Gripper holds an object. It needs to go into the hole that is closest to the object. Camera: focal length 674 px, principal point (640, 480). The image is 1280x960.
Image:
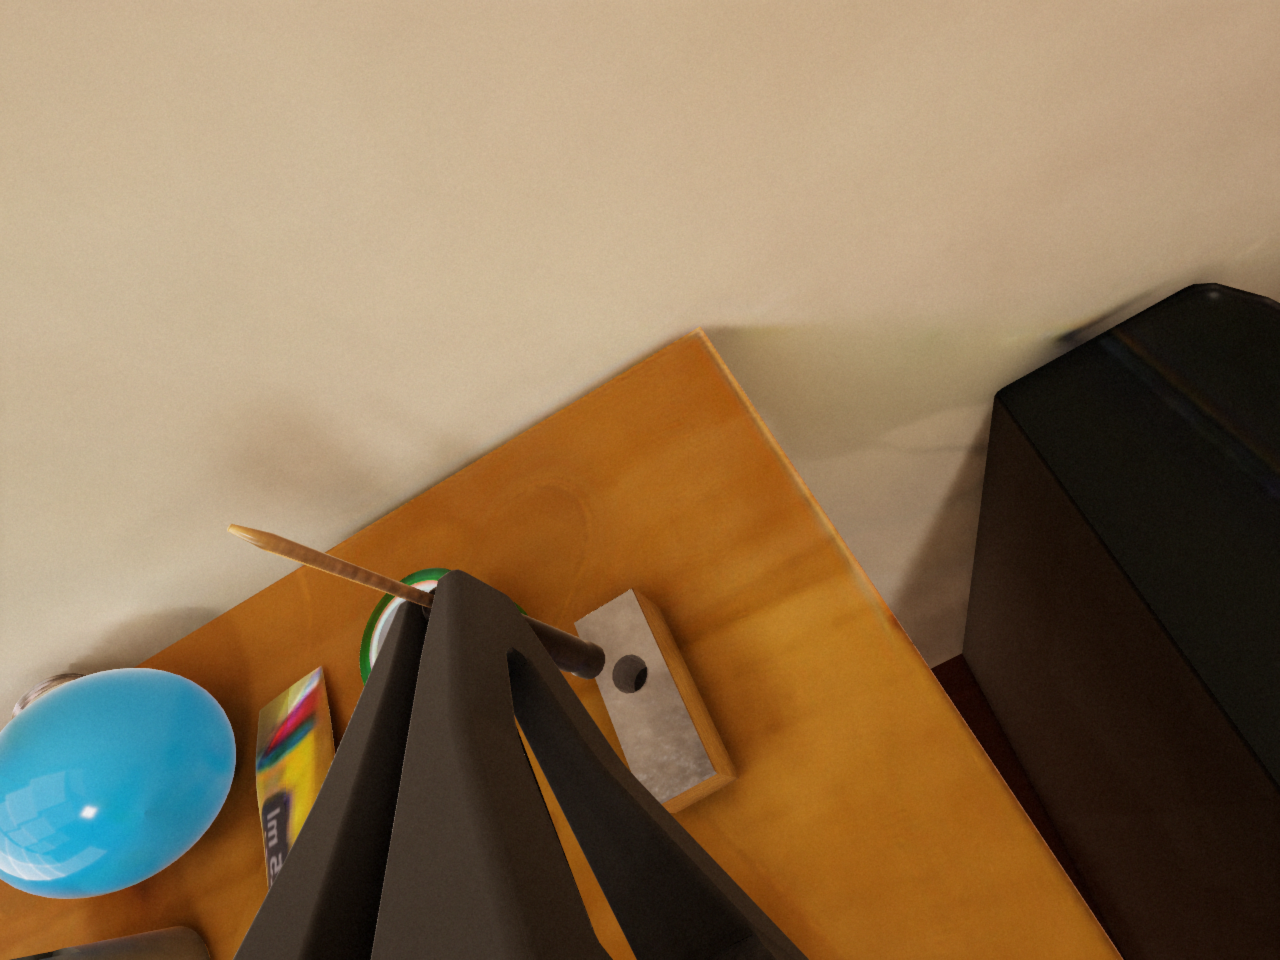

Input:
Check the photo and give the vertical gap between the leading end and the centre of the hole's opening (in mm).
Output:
19.1

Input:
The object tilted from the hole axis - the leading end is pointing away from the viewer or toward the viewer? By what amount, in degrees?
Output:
6 deg toward

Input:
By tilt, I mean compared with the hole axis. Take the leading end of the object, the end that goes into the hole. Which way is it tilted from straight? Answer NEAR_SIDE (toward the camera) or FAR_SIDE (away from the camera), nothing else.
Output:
NEAR_SIDE

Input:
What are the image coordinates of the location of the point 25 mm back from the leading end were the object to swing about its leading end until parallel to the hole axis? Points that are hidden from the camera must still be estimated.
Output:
(531, 634)

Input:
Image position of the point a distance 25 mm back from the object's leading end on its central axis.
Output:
(518, 634)

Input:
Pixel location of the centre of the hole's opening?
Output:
(629, 673)

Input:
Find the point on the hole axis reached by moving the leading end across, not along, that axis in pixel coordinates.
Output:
(594, 657)

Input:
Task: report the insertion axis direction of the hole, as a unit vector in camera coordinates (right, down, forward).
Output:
[0.37, 0.42, 0.83]

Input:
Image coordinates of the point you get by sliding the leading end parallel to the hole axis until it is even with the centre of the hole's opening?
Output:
(627, 678)

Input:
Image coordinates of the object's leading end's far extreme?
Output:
(578, 655)

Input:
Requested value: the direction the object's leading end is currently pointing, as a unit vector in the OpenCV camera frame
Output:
[0.47, 0.41, 0.78]

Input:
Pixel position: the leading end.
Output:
(591, 661)
